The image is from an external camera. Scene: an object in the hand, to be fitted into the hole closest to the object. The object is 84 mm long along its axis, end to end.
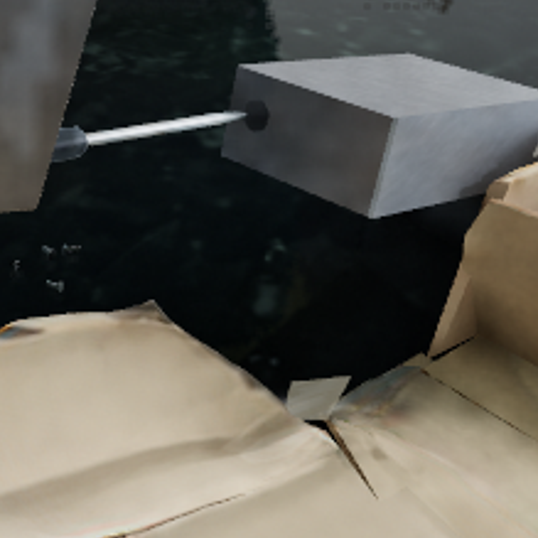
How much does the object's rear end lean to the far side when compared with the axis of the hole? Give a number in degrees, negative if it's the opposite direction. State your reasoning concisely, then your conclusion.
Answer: Leading end at [244, 114]
30 mm back along its center line: [92, 139]
If it were straight, that would be at [105, 129]
The difference has a component of 15.2 px to the far side
At about 4.46 px/mm, that's 15.2 / 4.46 = 3.4 mm
Its rear end leans asin(3.4 / 30) = 7° that way, so its leading end points to the near side
Answer: 7
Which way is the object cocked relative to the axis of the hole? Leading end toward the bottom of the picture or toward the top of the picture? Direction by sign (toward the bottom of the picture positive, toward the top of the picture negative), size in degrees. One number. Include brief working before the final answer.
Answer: Leading end at [244, 114]
30 mm back along its center line: [92, 139]
If it were straight, that would be at [105, 129]
The difference has a component of 8.4 px toward the bottom of the picture
At about 6.92 px/mm, that's 8.4 / 6.92 = 1.2 mm
Its rear end leans asin(1.2 / 30) = 2° that way, so its leading end points toward the top of the picture
Answer: -2
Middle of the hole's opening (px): [256, 115]
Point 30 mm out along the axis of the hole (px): [120, 130]
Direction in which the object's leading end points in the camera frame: [0.84, -0.22, 0.50]
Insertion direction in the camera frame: [0.78, -0.18, 0.60]
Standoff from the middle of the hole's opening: 3.1 mm
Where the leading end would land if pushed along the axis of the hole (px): [257, 112]
